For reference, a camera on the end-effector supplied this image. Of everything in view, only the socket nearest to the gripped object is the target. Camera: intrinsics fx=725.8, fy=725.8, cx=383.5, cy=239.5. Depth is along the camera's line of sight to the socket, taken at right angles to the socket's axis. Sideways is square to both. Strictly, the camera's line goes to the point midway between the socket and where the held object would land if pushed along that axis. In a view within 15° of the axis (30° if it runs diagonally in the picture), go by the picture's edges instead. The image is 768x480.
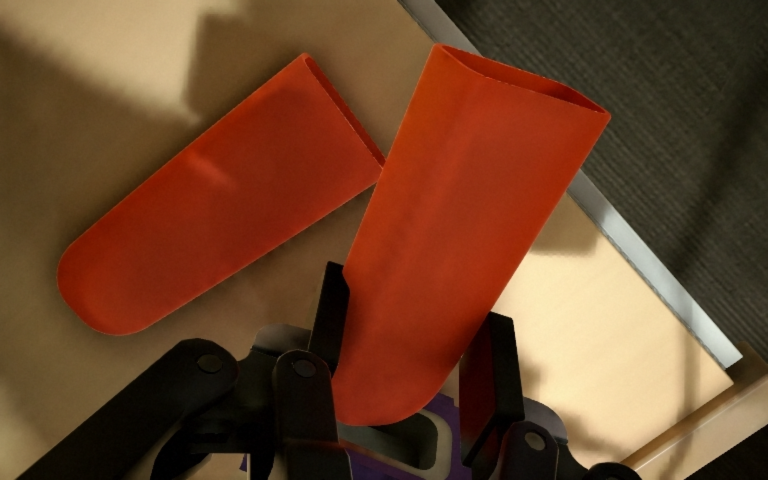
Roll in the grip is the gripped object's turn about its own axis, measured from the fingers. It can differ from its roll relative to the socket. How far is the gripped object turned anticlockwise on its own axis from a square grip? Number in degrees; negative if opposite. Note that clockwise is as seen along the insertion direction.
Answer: +26.6
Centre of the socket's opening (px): (375, 422)
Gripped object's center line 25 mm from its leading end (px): (391, 342)
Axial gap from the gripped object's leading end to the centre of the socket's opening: 1.4 mm
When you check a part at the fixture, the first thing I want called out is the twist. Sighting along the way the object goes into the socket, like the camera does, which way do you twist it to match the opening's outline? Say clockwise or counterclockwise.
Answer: clockwise
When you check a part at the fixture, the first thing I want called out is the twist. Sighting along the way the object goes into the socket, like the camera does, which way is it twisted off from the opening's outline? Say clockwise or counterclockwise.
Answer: counterclockwise
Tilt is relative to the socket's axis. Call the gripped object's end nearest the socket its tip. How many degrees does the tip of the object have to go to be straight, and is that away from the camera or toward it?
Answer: 6.6°, away from the camera
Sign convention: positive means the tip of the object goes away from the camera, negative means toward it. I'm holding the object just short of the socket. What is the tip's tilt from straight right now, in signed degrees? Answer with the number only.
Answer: -6.6
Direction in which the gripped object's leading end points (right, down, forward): [-0.39, 0.82, 0.42]
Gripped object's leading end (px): (357, 408)
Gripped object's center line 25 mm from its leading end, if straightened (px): (391, 349)
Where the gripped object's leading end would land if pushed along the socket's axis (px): (355, 411)
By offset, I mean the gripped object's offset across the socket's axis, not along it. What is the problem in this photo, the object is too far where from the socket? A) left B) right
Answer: A
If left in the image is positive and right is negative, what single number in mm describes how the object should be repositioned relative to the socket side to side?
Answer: -6.4 mm
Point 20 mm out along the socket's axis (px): (403, 376)
